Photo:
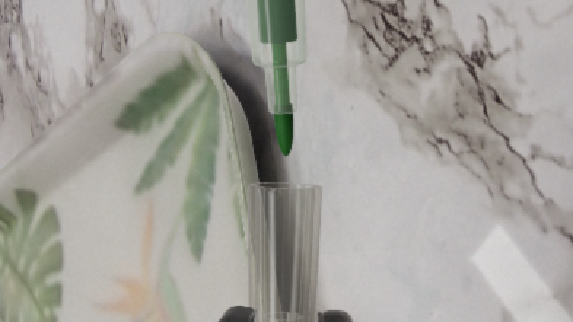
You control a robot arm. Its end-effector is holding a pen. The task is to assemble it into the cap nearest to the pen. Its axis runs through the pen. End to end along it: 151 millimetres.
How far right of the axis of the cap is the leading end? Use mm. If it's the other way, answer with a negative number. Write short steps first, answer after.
Leading end at [286, 156], cap at [285, 185]
Gap along the axis ≈ 4.2 mm
Pushed straight in, it lands at [285, 186]
Its miss has a component of 0.3 px right
Scale that way ≈ 7.12 px/mm
Offset = 0.3 / 7.12 = 0.0 mm
Answer: 0.0
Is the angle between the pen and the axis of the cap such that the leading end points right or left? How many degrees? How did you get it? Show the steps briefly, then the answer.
Leading end at [286, 156]
10 mm back along its center line: [281, 85]
If it were straight, that would be at [288, 84]
The difference has a component of 6.8 px left
At about 7.26 px/mm, that's 6.8 / 7.26 = 0.9 mm
Its back end leans asin(0.9 / 10) = 5° that way, so its leading end points right
Answer: 5 degrees right
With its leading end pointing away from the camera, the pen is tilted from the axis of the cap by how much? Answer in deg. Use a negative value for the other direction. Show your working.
If it were straight, the pen would be seen about 87° from end-on
It's seen about 79° from end-on
Its back end leans 87 - 79 = 8° towards the camera, so its leading end points away from the camera
Answer: 8
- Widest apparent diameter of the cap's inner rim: 60 px
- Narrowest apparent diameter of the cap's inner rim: 5 px
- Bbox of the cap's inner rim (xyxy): [254, 183, 315, 188]
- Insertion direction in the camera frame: [-0.04, 0.99, 0.14]
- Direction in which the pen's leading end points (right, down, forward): [0.04, 0.96, 0.28]
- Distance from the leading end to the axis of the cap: 0.5 mm
